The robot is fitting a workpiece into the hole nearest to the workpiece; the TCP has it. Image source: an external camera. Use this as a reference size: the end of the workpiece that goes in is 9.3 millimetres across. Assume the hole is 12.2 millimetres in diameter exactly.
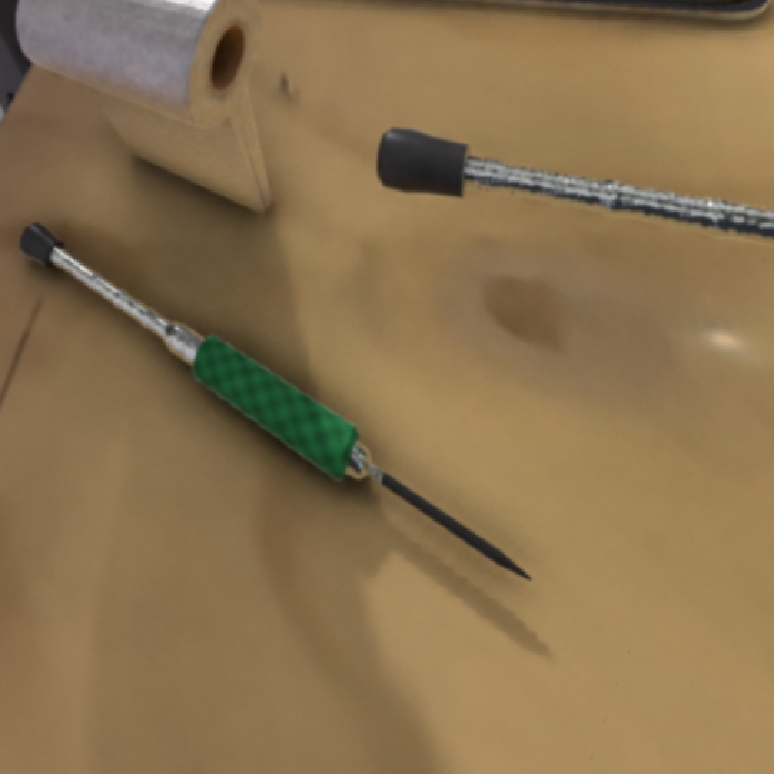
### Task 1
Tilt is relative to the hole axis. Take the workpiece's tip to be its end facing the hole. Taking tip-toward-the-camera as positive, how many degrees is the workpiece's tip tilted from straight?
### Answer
-4 degrees
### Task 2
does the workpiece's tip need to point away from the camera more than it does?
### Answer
no
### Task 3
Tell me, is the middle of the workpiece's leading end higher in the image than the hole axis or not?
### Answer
no
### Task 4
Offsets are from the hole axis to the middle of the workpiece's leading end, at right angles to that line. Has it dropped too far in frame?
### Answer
Yes
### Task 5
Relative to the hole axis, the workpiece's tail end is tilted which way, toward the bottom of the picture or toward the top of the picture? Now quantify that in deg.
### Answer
up, 10°
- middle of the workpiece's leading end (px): [383, 156]
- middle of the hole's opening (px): [228, 58]
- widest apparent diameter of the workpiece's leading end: 61 px
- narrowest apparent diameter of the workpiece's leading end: 15 px
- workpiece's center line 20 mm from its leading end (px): [566, 189]
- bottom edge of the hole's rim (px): [217, 90]
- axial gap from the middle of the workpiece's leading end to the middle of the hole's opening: 27.3 mm
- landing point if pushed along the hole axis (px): [217, 99]
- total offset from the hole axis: 7.8 mm
